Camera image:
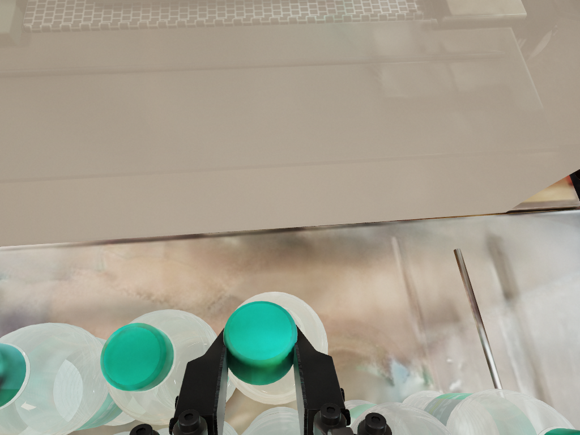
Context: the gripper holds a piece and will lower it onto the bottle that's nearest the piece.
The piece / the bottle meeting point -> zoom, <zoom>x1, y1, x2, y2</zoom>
<zoom>130, 255, 310, 435</zoom>
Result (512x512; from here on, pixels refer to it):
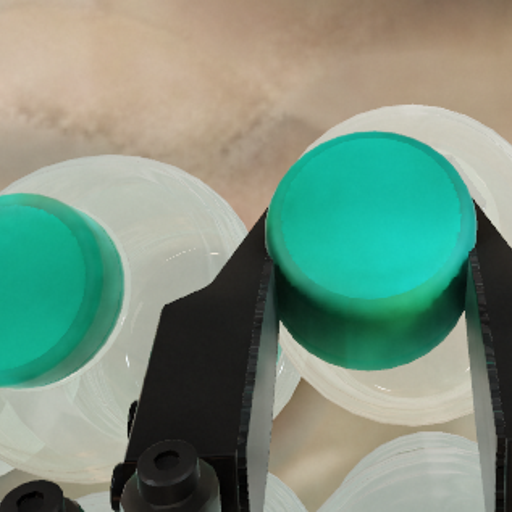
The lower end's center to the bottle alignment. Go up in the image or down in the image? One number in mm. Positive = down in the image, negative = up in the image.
-10
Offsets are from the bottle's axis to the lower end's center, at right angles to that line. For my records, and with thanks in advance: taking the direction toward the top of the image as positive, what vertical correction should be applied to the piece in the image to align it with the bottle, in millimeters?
+10 mm
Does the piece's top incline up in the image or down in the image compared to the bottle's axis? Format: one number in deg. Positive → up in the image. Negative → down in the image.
21.8
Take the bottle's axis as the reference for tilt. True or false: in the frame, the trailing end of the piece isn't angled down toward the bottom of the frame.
True
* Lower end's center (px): (371, 272)
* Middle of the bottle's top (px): (413, 220)
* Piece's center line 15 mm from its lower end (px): (371, 223)
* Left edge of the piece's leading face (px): (271, 271)
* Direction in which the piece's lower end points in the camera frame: [-0.05, 0.71, 0.71]
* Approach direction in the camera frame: [-0.04, 0.39, 0.92]
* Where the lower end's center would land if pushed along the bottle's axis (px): (374, 282)
